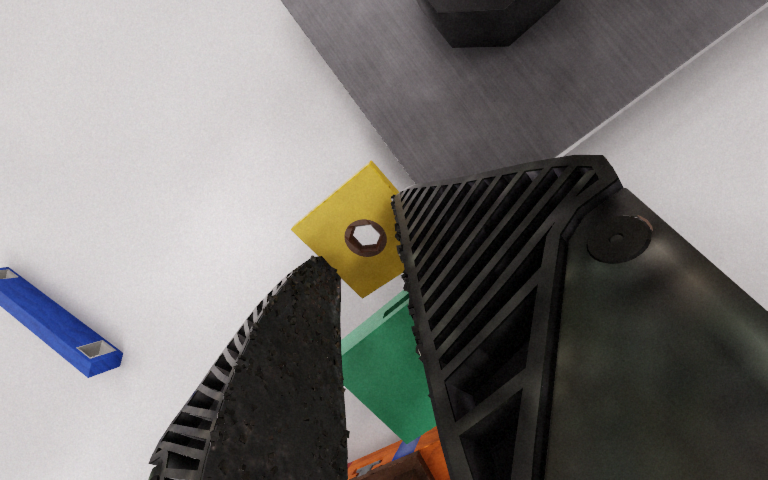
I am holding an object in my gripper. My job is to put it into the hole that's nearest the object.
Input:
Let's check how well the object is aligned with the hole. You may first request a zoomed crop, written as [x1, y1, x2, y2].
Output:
[280, 170, 490, 380]
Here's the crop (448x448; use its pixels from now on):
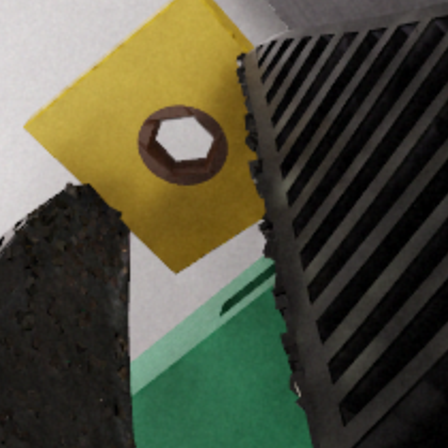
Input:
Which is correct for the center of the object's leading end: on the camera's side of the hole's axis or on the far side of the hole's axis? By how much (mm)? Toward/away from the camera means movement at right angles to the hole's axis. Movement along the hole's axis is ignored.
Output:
Camera's side, 6.8 mm
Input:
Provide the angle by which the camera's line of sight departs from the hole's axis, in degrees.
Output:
73.3 deg
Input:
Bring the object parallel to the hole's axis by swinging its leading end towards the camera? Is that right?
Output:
Yes
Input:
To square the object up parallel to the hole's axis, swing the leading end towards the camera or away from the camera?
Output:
Towards
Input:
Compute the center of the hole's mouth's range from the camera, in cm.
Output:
10.8 cm
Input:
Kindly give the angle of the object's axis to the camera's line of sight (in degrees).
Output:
66.7 deg
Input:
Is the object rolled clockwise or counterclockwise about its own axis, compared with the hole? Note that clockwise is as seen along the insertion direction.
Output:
Clockwise
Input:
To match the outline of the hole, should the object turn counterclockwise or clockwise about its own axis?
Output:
Counterclockwise
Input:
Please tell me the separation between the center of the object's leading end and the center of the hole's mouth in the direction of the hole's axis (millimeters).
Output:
8.8 mm
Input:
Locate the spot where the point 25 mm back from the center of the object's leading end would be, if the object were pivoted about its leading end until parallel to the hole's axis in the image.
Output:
(119, 74)
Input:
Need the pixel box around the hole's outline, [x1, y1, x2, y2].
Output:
[218, 182, 375, 318]
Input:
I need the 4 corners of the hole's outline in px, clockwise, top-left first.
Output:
(222, 303), (374, 182), (375, 193), (218, 318)
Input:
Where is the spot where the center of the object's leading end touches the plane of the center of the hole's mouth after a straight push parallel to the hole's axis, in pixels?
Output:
(304, 264)
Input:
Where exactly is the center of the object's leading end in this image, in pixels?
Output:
(257, 216)
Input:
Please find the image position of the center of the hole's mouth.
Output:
(294, 252)
